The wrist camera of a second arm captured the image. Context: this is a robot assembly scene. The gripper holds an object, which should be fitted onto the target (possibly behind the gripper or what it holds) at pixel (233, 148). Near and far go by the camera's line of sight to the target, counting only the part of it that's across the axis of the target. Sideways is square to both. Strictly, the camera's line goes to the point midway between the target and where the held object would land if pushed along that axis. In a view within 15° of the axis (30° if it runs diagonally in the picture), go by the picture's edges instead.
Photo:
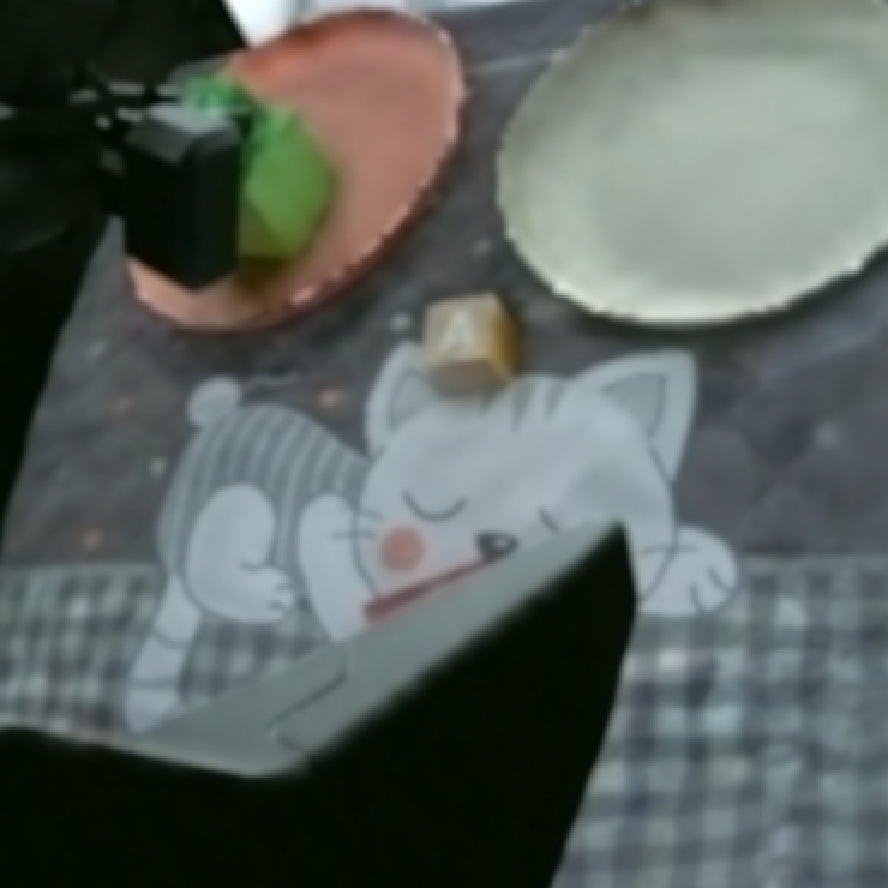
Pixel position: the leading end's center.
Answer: (235, 143)
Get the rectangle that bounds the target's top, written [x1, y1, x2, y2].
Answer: [174, 107, 294, 193]
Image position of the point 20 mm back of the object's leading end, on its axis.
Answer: (213, 121)
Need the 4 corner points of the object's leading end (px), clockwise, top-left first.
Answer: (223, 111), (272, 113), (248, 175), (198, 172)
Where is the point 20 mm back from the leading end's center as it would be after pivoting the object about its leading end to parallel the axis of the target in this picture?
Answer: (214, 115)
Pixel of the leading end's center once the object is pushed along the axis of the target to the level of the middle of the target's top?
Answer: (241, 150)
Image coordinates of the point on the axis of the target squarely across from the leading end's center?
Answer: (227, 140)
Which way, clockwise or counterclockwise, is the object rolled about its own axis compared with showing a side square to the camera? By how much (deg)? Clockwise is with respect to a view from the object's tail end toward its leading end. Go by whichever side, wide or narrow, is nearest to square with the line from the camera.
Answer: 28 degrees counterclockwise
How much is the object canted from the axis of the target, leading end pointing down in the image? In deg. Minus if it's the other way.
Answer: -6
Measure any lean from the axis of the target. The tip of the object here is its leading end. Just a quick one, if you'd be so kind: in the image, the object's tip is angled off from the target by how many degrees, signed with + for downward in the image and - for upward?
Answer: -6°
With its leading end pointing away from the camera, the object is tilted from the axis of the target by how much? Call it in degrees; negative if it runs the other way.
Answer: 9
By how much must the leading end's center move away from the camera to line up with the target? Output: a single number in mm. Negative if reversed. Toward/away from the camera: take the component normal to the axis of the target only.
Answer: 6.1
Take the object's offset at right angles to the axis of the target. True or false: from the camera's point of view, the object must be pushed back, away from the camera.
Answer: True
